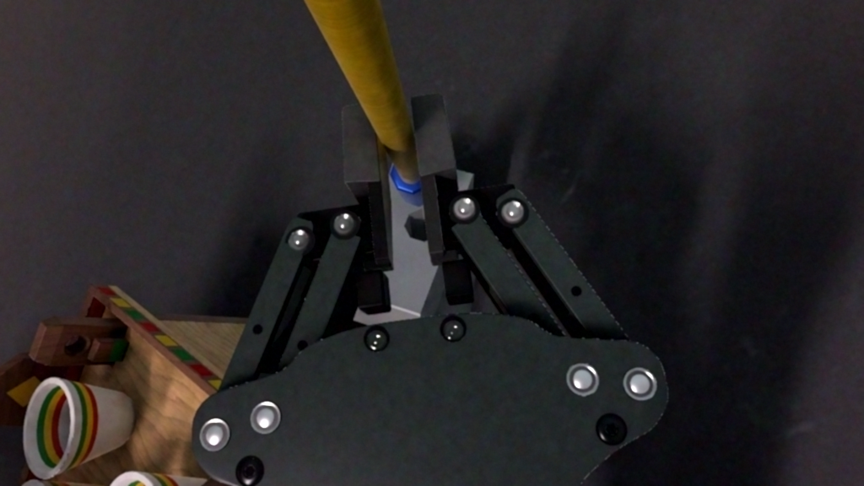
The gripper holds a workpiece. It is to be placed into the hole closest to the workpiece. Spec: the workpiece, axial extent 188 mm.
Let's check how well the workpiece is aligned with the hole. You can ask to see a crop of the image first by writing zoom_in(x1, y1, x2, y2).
zoom_in(340, 70, 540, 270)
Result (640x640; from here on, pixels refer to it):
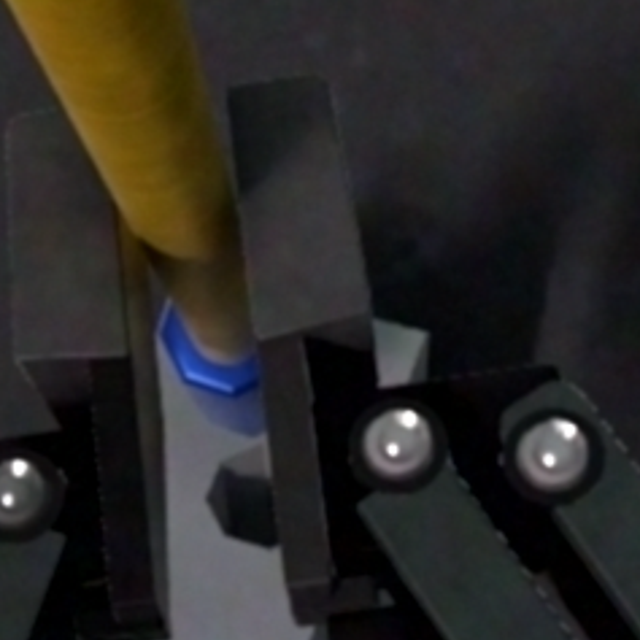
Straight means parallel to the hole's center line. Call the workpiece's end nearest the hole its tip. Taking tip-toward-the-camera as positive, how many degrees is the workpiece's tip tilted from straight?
-25 degrees
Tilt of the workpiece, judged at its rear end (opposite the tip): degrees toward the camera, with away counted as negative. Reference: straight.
25°
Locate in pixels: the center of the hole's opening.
x=266, y=495
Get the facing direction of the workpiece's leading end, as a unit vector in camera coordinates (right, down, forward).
[0.03, 0.04, 1.00]
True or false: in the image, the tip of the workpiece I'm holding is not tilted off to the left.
True
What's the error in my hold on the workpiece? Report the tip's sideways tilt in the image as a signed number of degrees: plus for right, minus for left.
2°
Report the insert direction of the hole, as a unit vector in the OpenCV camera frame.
[0.03, 0.46, 0.89]
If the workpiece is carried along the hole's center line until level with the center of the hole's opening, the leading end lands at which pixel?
x=255, y=444
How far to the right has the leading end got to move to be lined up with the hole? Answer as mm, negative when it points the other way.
+0.9
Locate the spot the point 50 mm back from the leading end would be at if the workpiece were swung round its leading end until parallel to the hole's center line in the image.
x=224, y=113
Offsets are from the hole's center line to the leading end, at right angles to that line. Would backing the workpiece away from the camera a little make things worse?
Yes
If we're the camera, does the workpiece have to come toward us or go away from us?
toward us
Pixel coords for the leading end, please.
x=249, y=380
